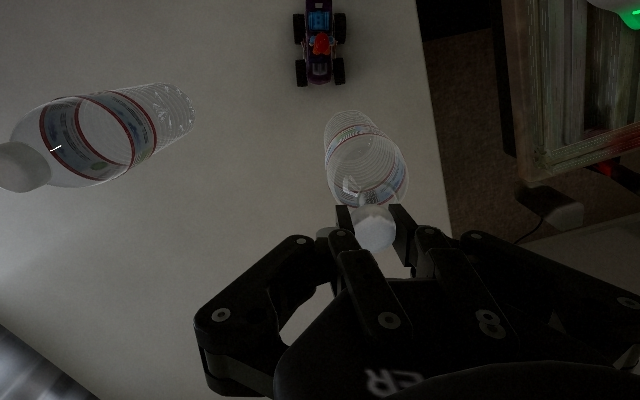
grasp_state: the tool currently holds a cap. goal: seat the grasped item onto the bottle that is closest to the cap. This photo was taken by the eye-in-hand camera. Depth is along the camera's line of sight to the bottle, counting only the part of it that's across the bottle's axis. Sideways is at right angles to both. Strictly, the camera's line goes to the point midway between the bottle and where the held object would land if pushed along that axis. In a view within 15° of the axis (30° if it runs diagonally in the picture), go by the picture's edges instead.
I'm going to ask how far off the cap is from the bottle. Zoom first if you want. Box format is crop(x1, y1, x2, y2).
crop(310, 150, 430, 270)
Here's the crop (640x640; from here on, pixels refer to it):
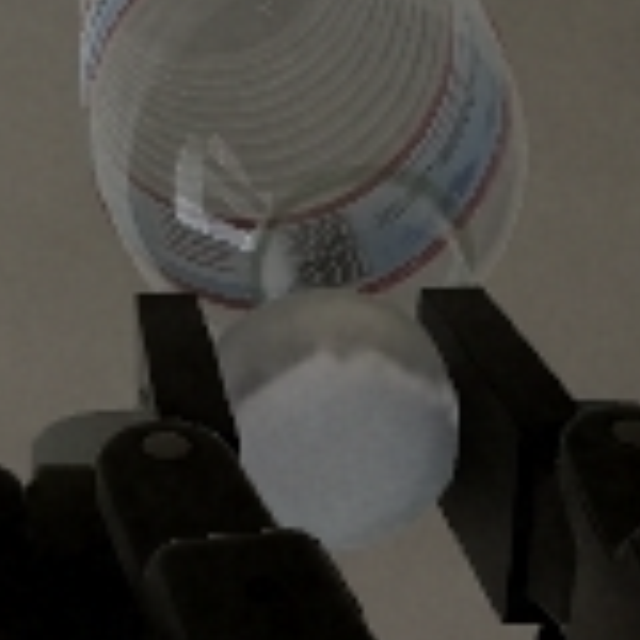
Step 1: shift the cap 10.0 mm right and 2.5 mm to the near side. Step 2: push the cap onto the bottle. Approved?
Yes. It's already straight, so go ahead.
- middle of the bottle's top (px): (379, 311)
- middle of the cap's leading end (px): (315, 395)
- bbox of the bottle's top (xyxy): [282, 223, 475, 393]
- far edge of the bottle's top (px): (407, 388)
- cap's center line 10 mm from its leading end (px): (333, 447)
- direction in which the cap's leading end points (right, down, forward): [-0.03, -0.47, 0.88]
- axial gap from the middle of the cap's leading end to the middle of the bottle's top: 8.3 mm
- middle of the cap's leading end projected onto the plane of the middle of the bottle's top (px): (303, 358)
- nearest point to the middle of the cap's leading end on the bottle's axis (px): (395, 347)
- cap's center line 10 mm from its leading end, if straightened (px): (332, 446)
